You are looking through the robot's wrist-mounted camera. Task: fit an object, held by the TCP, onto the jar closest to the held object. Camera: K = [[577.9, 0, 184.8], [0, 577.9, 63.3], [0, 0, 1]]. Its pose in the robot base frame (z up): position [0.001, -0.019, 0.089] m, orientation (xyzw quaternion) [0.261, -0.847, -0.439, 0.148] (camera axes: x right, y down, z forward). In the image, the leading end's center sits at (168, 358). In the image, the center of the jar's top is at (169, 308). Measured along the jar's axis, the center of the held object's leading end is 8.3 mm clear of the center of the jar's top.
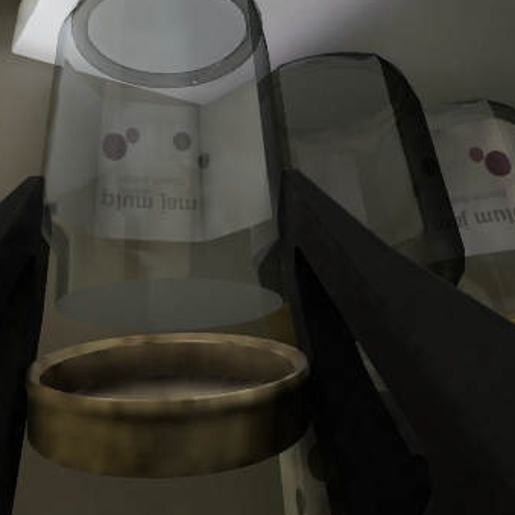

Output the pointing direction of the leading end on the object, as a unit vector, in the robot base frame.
[0.20, -0.27, -0.94]
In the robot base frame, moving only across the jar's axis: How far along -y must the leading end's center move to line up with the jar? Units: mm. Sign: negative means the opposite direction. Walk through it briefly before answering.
Move right ≈ 0.3 mm, along [-0.83, -0.55, 0.00]
Move to the far side ≈ 0.5 mm, along [-0.55, 0.83, 0.00]
y: 0.3 × -0.55 + 0.5 × 0.83 = 0.2 mm
Answer: -0.2
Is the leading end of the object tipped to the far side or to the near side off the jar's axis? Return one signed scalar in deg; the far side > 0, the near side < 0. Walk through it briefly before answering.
If it were straight, the object would be seen about 82° from end-on
It's seen about 102° from end-on
Its back end leans 102 - 82 = 20° to the far side, so its leading end points to the near side
Answer: -20
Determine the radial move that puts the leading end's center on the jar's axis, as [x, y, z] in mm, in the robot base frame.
[-0.5, 0.3, 0.0]
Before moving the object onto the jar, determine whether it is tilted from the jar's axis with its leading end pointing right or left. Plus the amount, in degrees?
left, 1°
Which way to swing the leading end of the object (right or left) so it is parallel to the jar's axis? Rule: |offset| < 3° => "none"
none
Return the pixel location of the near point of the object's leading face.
(169, 400)
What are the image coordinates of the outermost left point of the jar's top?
(54, 310)
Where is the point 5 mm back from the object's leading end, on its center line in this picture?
(168, 390)
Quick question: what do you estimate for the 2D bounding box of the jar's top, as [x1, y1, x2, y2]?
[54, 278, 283, 330]
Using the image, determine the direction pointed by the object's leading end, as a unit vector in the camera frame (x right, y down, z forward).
[-0.03, -0.97, 0.26]
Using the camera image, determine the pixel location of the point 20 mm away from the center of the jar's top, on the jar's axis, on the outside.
(170, 439)
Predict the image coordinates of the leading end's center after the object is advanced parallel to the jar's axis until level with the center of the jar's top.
(167, 308)
